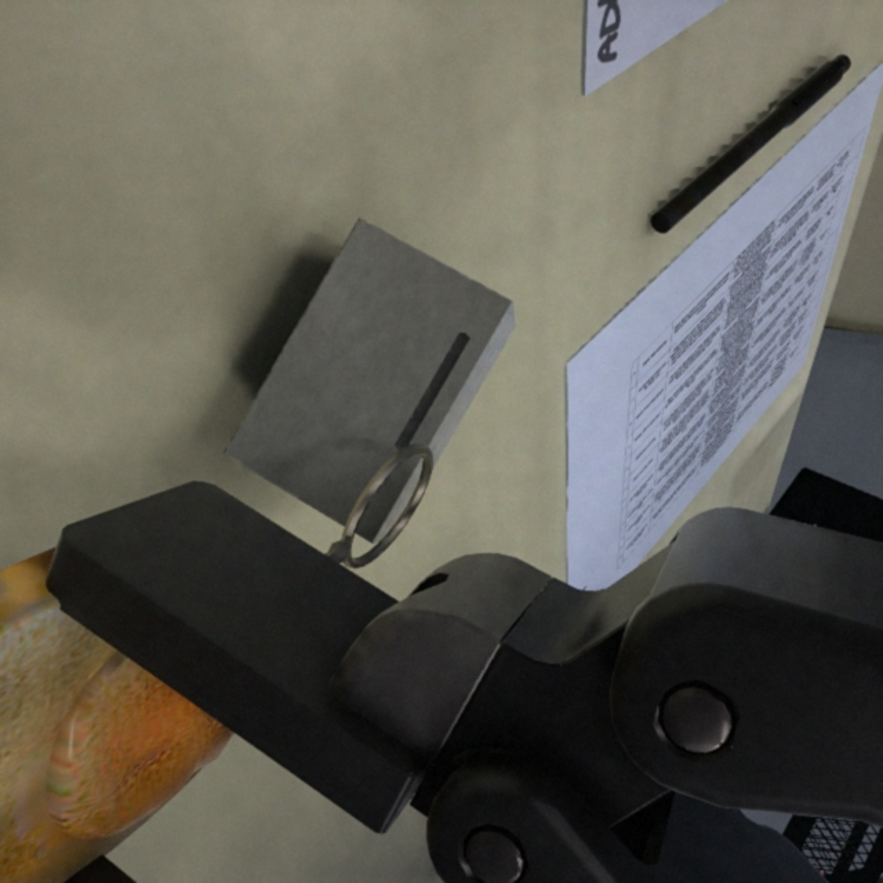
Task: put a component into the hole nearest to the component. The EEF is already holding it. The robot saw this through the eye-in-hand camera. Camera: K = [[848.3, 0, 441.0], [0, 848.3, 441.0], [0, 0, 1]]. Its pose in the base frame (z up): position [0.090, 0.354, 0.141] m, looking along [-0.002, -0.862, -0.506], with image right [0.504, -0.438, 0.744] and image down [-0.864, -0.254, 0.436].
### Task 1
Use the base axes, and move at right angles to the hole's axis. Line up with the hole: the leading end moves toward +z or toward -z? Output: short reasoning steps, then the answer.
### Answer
Move to the right ≈ 1.6 mm, along [0.51, -0.34, 0.79]
Move toward the bottom of the picture ≈ -19.1 mm, along [-0.86, -0.20, 0.47]
z: 1.6 × 0.79 + -19.1 × 0.47 = -7.7 mm
So: -z

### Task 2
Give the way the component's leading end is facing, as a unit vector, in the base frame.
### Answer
[0.38, -0.90, -0.19]

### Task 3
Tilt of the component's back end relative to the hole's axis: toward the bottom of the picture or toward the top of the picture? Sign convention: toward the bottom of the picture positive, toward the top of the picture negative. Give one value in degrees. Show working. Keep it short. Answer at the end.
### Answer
Leading end at (422, 489)
50 mm back along its center line: (255, 573)
If it were straight, that would be at (373, 487)
The difference has a component of 87.4 px toward the bottom of the picture
At about 7.35 px/mm, that's 87.4 / 7.35 = 11.9 mm
Its back end leans asin(11.9 / 50) = 14° that way, so its leading end points toward the top of the picture
So: 14

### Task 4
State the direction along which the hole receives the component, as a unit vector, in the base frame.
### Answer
[0.00, -0.92, -0.40]

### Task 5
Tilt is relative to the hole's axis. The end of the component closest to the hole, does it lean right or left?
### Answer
It leans right.

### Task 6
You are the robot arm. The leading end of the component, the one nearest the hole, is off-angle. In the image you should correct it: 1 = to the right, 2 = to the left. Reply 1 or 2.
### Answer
2

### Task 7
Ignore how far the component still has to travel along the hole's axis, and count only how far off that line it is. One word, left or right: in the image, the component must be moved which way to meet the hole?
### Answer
right

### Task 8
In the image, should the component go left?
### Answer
No

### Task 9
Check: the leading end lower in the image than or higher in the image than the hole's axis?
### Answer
Lower

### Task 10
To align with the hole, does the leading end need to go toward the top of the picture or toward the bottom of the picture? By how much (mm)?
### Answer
19.1 mm up

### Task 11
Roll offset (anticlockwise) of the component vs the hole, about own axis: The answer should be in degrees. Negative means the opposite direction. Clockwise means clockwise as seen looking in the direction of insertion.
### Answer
1

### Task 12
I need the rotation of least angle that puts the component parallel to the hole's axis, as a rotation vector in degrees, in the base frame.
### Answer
[11, 9, -21]
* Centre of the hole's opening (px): (432, 391)
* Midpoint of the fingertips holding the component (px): (50, 723)
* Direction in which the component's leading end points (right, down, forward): [0.45, -0.19, 0.87]

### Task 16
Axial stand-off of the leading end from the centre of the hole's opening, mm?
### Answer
Hard to tell from nearly end-on: probably 0 to 13 mm. A look from the side would help.
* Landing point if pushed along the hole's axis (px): (424, 489)
